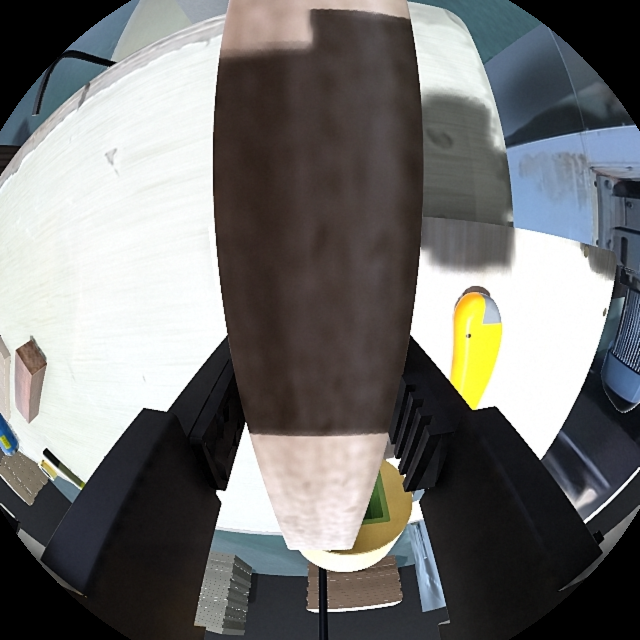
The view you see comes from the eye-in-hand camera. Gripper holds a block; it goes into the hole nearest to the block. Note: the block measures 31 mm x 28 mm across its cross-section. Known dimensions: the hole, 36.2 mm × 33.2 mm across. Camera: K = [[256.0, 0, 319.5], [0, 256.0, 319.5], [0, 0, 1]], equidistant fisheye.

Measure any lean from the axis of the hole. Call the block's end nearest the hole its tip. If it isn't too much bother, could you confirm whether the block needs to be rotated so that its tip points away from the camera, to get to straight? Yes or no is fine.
No
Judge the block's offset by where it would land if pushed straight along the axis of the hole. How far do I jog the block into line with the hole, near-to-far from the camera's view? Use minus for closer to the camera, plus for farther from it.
+25.4 mm
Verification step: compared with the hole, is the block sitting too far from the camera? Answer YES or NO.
NO
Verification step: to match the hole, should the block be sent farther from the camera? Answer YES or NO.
YES
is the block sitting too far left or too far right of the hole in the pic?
too far left
